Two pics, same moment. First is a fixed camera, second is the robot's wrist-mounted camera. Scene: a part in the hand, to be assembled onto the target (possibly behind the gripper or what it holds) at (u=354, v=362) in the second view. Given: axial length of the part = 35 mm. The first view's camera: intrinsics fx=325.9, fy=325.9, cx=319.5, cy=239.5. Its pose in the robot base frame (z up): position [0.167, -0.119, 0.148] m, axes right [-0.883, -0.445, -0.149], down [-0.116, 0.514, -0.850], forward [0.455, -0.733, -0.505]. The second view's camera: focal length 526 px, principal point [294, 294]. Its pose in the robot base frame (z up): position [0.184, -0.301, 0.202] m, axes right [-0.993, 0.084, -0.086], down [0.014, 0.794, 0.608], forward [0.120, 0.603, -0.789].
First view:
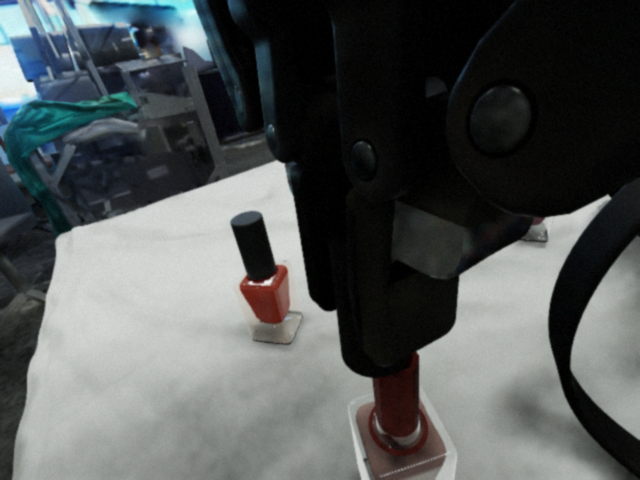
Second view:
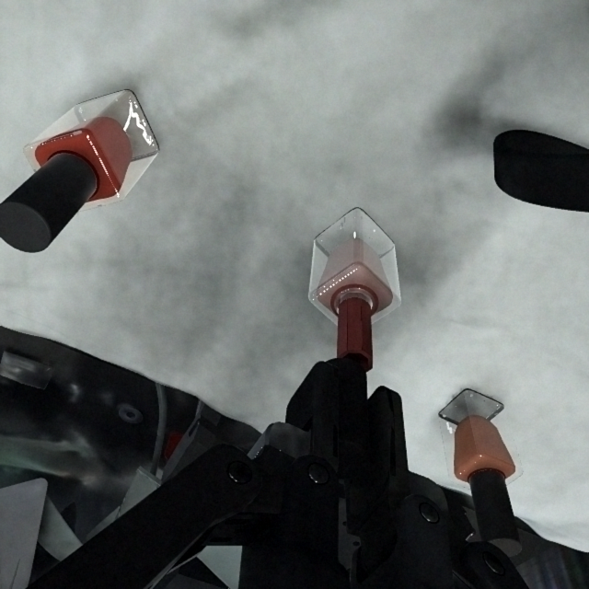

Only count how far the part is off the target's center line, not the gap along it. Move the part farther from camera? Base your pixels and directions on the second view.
No
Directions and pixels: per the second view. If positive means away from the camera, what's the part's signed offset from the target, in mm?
+3 mm
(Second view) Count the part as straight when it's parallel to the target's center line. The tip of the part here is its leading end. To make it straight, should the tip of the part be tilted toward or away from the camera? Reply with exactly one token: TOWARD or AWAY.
TOWARD
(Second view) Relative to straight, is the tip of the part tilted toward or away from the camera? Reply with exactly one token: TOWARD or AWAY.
AWAY
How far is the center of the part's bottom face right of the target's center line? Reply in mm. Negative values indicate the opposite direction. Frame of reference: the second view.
-4
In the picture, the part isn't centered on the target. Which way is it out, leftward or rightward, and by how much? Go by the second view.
Leftward, 4 mm
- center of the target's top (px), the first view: [394, 356]
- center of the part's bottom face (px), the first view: [373, 351]
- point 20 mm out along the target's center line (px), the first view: [391, 299]
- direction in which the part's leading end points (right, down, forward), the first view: [0.11, 0.88, 0.45]
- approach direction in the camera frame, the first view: [0.15, 0.85, 0.51]
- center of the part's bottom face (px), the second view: [341, 376]
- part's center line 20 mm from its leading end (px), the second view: [340, 421]
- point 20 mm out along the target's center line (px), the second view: [355, 409]
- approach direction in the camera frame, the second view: [0.09, -0.61, 0.79]
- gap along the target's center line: 3 mm
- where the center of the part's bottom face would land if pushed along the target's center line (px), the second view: [341, 369]
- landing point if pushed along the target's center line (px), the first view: [374, 360]
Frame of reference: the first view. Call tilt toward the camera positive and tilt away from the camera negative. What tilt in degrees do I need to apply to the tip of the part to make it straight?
-4°
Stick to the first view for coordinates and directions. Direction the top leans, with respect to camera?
Away from the camera.
